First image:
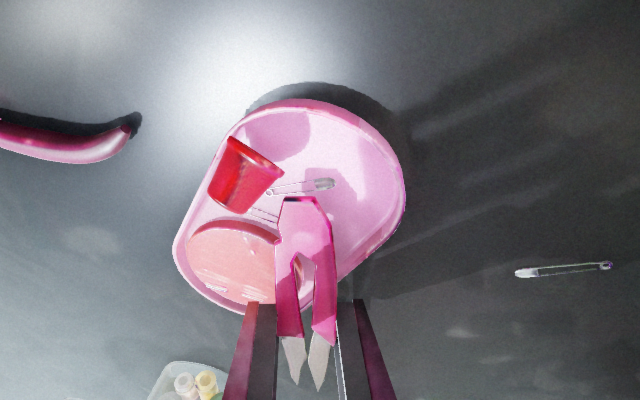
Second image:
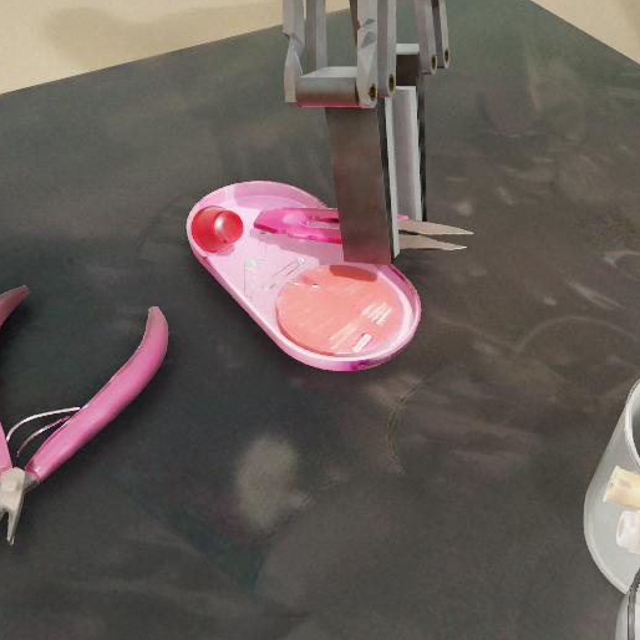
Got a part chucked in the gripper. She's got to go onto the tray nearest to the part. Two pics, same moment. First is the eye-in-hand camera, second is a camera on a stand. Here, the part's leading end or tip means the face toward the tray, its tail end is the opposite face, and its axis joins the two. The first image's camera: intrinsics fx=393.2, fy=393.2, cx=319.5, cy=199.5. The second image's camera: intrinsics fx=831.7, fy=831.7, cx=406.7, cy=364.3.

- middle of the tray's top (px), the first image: (270, 240)
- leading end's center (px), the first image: (307, 304)
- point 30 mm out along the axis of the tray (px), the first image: (241, 305)
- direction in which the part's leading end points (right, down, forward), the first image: [0.18, -0.47, 0.87]
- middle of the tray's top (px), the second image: (300, 262)
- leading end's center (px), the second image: (360, 231)
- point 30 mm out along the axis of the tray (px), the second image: (302, 205)
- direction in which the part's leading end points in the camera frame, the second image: [0.08, 0.75, 0.66]
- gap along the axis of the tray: 12 mm
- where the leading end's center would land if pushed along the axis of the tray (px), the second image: (358, 252)
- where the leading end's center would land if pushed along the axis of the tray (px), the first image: (314, 280)
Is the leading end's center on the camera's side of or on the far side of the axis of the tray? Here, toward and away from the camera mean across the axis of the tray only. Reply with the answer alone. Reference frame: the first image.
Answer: far side
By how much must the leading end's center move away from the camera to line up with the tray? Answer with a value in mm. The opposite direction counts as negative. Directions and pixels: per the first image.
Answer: -14
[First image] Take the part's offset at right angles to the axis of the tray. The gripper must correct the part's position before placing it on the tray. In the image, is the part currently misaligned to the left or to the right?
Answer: To the right
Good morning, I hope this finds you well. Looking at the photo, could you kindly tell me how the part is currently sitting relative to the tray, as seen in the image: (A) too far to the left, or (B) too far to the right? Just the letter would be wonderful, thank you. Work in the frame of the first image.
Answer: B
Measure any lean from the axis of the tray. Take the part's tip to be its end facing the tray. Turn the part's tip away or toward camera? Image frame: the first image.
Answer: toward
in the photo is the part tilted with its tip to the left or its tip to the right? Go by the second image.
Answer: right
